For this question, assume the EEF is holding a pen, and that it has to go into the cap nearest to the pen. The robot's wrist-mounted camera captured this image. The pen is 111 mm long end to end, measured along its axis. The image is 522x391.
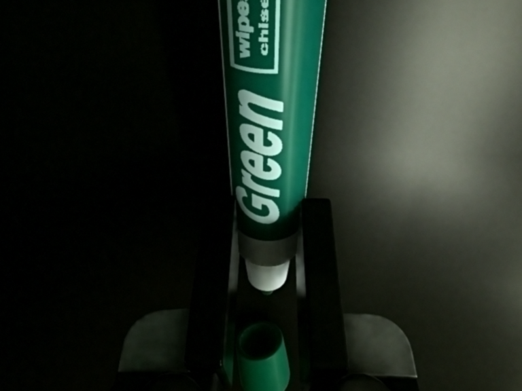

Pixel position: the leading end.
(266, 291)

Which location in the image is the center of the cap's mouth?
(258, 339)

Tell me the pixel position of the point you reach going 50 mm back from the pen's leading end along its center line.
(269, 149)

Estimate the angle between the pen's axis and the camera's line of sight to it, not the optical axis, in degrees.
37°

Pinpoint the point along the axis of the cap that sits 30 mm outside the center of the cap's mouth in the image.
(242, 276)

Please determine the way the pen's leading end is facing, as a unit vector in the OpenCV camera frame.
[0.00, 0.77, 0.64]

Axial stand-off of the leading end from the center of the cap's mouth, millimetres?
25 mm

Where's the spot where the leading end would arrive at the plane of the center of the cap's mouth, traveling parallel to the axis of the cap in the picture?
(278, 342)

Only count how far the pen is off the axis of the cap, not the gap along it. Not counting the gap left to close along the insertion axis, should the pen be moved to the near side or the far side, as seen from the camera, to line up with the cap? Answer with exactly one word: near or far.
far

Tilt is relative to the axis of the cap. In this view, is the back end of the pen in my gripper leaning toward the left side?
No

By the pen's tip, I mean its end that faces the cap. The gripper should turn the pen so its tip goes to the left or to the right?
So the tip goes to the right.

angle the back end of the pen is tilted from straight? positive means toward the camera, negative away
+8°

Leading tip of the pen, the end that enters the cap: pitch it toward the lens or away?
Toward the lens

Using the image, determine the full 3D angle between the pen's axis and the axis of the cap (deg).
11°
